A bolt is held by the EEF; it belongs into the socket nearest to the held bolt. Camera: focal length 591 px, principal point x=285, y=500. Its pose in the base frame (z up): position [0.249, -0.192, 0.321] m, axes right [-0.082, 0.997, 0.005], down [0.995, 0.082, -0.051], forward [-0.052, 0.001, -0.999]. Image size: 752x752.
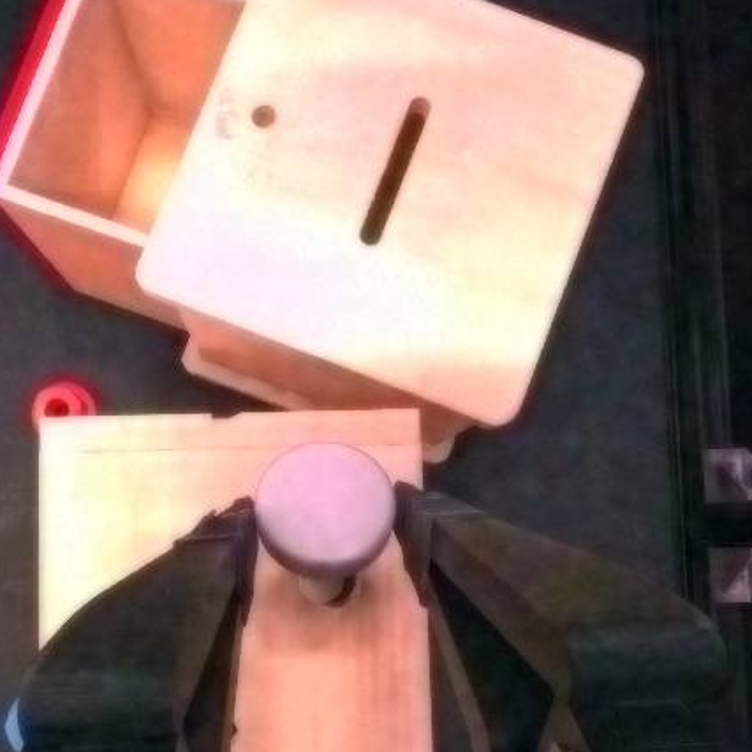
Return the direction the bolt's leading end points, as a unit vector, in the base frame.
[0.43, 0.08, -0.90]

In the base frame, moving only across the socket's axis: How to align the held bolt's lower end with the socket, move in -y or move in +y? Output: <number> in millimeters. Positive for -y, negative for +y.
-5.0

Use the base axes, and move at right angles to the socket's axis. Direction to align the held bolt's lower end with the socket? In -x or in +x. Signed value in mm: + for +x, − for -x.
-0.2

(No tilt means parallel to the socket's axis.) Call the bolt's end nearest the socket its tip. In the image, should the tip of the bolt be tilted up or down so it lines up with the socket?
up

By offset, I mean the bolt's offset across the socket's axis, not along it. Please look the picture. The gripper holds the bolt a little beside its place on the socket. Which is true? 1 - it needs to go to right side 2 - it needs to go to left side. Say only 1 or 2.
1

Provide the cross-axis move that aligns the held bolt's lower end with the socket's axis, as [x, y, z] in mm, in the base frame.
[-0.2, 5.0, 0.0]

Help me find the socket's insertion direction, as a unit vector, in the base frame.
[0.00, 0.00, -1.00]

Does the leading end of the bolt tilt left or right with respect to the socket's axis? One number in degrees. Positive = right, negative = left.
2
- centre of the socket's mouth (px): x=335, y=581
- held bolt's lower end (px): x=321, y=582
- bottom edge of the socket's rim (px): x=335, y=607
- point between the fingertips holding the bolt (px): x=322, y=499
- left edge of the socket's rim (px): x=310, y=581
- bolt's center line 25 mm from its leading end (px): x=322, y=550
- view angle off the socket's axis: 7°
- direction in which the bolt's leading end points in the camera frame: [0.04, 0.48, 0.88]
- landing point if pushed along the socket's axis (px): x=320, y=581
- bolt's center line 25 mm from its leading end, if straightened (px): x=327, y=590
